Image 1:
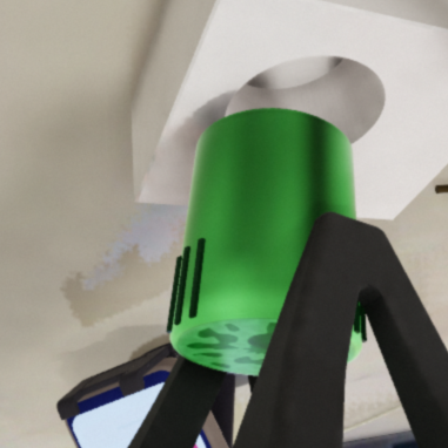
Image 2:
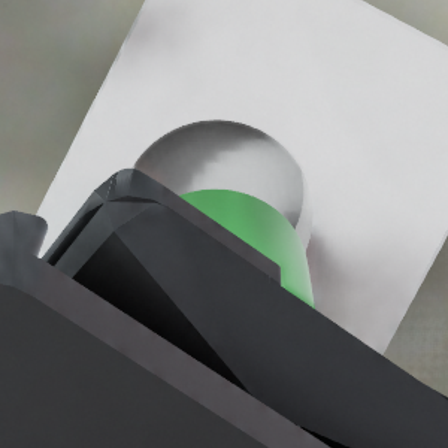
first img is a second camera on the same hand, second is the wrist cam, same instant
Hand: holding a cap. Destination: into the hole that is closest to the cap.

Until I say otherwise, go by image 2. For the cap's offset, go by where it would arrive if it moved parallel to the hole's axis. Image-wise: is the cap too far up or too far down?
Too far down

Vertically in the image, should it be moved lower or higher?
Higher

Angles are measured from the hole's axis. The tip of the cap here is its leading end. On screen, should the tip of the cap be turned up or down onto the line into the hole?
down
